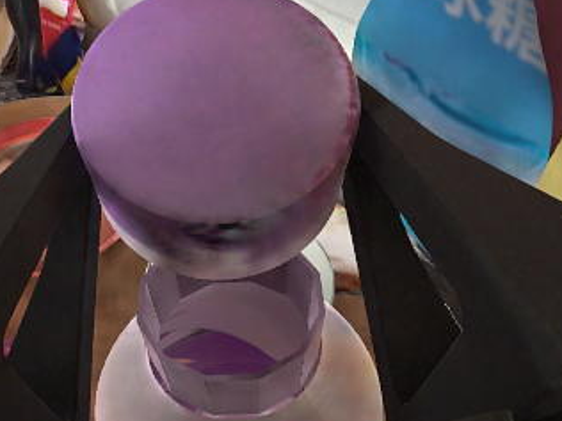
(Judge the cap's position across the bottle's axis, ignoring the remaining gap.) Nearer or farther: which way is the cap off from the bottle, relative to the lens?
Farther
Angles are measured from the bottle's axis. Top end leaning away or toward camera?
toward
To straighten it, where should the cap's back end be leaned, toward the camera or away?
It should be leaned away from the camera.
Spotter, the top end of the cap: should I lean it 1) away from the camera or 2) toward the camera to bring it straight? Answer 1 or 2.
1
